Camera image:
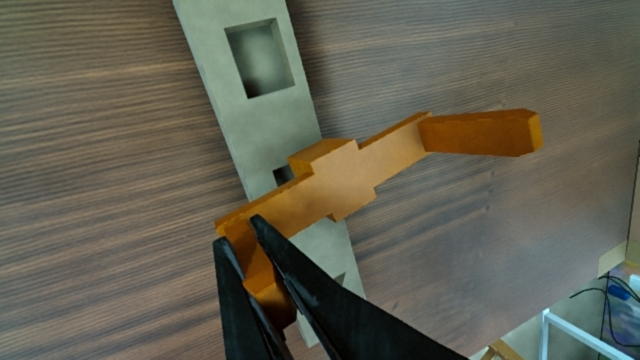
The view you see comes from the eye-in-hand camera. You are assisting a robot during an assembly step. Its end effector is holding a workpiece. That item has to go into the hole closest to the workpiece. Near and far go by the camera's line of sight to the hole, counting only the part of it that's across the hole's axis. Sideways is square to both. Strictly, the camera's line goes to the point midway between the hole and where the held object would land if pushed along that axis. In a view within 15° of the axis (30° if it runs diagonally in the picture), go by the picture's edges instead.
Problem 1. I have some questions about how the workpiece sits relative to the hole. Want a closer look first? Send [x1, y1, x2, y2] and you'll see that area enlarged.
[270, 40, 500, 270]
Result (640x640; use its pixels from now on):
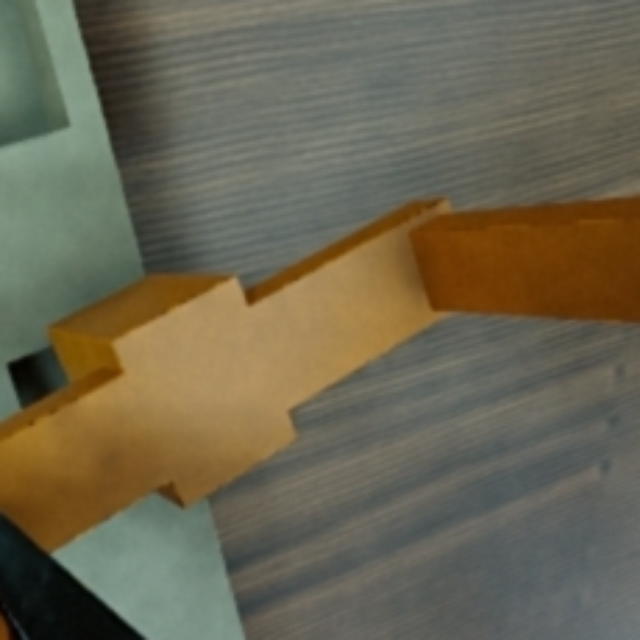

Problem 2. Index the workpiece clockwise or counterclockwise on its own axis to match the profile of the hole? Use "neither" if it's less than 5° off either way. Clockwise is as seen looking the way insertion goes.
clockwise

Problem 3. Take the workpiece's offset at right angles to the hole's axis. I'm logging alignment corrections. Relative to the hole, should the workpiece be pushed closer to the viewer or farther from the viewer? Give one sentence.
It should be pushed closer to the viewer.

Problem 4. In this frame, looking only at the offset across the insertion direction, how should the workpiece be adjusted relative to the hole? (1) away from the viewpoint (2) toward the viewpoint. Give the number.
2

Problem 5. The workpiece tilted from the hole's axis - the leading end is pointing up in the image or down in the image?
down

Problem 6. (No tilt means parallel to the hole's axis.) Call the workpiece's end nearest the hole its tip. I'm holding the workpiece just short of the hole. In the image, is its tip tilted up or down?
Down

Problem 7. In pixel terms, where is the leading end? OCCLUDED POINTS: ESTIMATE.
[129, 370]

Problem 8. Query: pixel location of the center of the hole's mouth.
[90, 414]

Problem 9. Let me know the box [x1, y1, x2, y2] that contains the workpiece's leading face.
[44, 273, 206, 466]

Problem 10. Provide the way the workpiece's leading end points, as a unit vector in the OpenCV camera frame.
[-0.40, -0.13, 0.91]

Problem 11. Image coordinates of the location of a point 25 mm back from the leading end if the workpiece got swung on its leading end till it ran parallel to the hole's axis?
[191, 400]

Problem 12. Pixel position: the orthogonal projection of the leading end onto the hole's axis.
[93, 417]

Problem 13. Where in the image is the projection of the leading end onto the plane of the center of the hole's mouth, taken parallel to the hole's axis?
[125, 368]

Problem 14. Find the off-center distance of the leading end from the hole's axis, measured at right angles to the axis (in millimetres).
10.6
